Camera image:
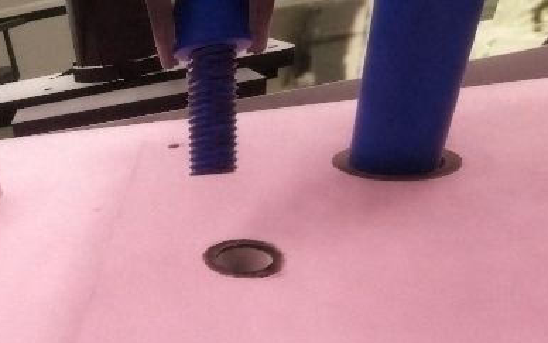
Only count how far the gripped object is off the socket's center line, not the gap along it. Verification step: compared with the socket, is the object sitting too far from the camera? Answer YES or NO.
YES
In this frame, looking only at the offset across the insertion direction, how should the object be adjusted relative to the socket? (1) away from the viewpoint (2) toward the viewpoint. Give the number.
2
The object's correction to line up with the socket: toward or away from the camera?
Toward
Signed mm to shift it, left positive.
-5 mm
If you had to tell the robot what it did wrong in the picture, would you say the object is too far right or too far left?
I'd say it's too far left.
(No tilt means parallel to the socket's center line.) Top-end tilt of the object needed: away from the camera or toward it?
The top end needs tilting 23° toward the camera.
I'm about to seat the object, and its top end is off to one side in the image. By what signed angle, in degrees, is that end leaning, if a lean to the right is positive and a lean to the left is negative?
-2°
